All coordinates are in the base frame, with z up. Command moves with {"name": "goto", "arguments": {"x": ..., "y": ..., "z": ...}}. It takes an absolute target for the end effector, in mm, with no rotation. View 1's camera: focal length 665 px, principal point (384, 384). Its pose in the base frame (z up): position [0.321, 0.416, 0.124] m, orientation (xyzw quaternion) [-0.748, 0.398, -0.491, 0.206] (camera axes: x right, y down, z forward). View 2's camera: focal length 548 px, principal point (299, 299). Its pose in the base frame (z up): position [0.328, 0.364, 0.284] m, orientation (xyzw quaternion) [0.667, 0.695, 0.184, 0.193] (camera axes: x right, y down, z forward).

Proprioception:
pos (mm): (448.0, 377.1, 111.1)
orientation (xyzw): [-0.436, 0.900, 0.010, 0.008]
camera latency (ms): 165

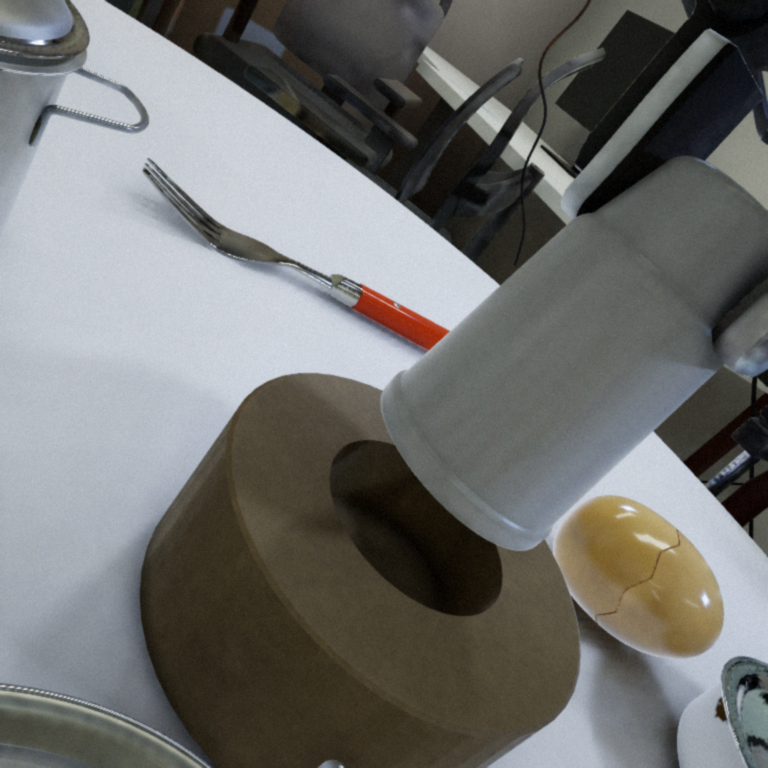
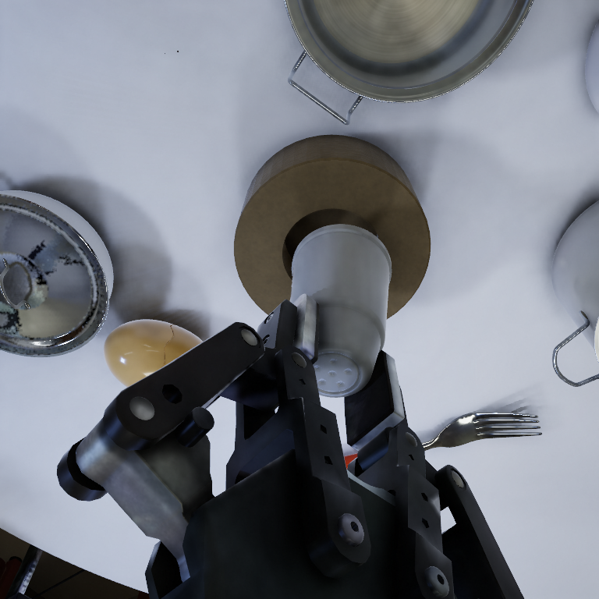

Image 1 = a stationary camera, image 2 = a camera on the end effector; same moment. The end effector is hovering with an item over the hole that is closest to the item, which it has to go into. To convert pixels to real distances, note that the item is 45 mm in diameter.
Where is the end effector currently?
(448.0, 377.1, 111.1)

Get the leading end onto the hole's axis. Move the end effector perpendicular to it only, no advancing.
{"name": "goto", "arguments": {"x": 452.3, "y": 373.4, "z": 111.1}}
